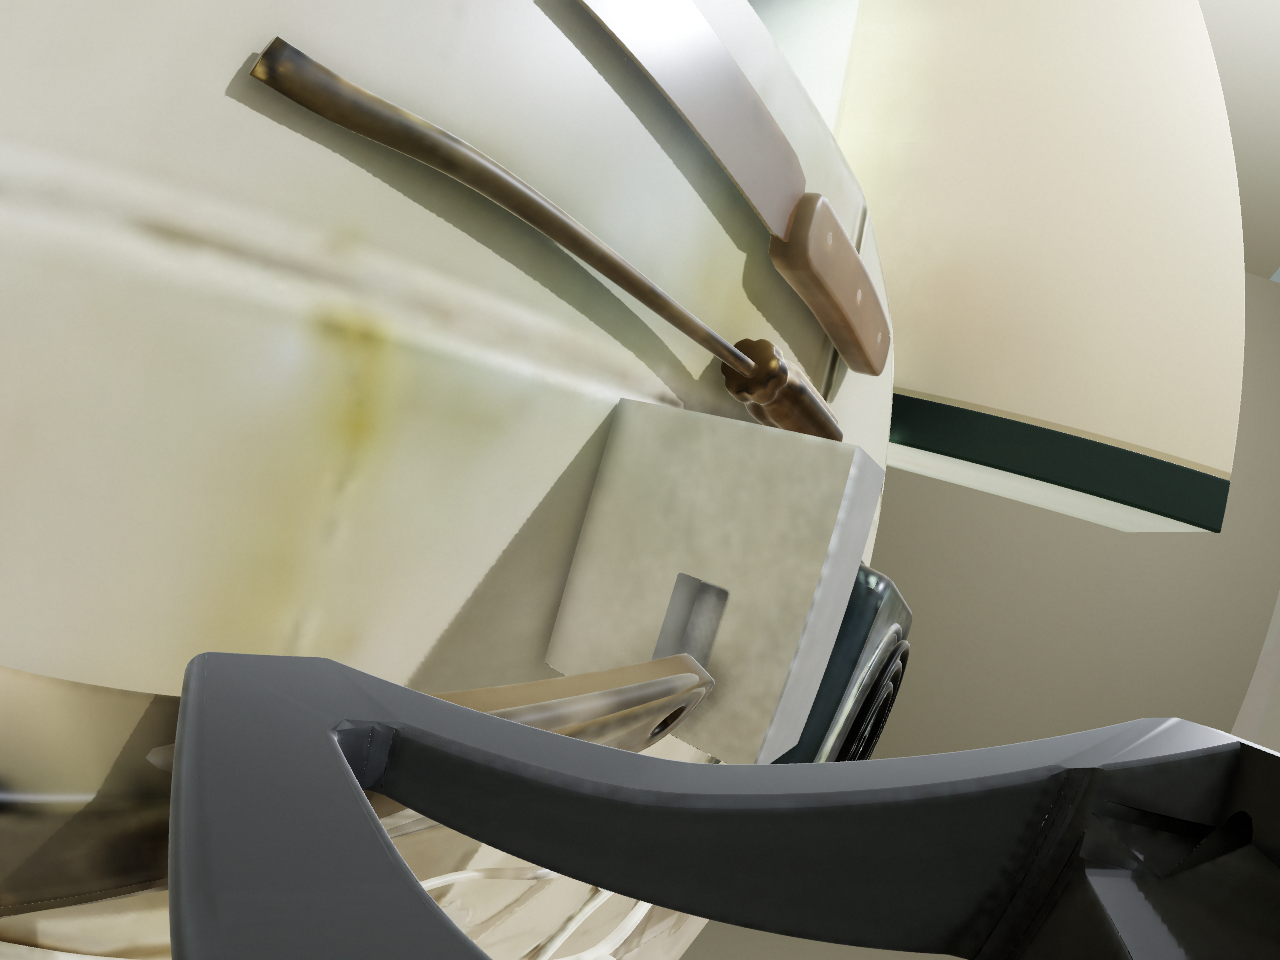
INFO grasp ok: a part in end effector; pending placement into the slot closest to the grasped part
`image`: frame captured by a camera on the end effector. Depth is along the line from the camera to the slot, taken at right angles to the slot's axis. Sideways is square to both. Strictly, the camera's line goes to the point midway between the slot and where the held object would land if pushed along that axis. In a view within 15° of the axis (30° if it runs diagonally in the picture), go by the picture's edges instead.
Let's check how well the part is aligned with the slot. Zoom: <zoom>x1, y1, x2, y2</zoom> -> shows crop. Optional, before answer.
<zoom>340, 480, 770, 910</zoom>
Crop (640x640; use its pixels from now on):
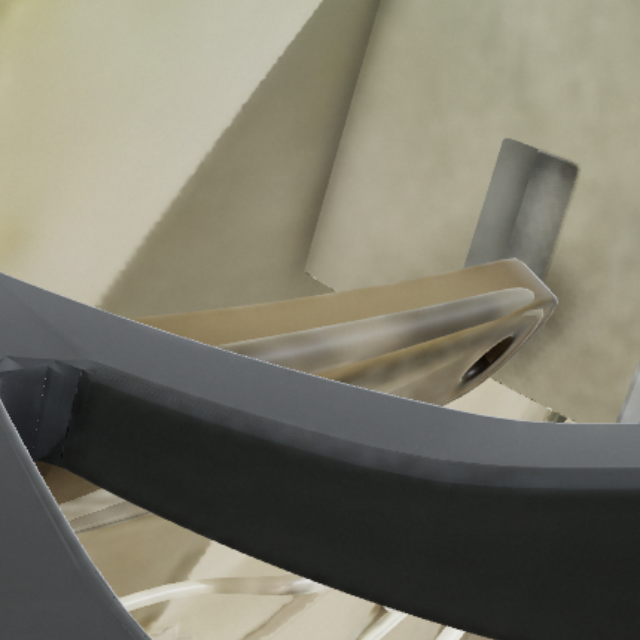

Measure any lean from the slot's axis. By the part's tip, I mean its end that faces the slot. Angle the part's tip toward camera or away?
toward

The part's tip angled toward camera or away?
away

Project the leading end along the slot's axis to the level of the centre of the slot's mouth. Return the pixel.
(528, 318)

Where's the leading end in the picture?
(508, 324)

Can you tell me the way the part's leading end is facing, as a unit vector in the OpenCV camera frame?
[0.47, 0.21, 0.86]

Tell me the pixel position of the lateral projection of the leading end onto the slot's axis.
(494, 238)

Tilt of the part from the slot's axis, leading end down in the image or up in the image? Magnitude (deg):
down, 0.7°

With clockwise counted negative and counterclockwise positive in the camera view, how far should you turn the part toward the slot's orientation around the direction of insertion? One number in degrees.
+23.2°

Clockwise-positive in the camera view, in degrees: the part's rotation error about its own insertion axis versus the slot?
23.2°

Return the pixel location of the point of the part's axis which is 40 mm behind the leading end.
(348, 367)

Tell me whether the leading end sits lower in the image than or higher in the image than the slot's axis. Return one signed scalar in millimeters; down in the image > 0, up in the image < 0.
13

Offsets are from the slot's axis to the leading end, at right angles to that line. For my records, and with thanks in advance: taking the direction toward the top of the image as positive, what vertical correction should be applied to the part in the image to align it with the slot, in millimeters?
+13 mm

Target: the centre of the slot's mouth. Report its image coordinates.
(514, 236)
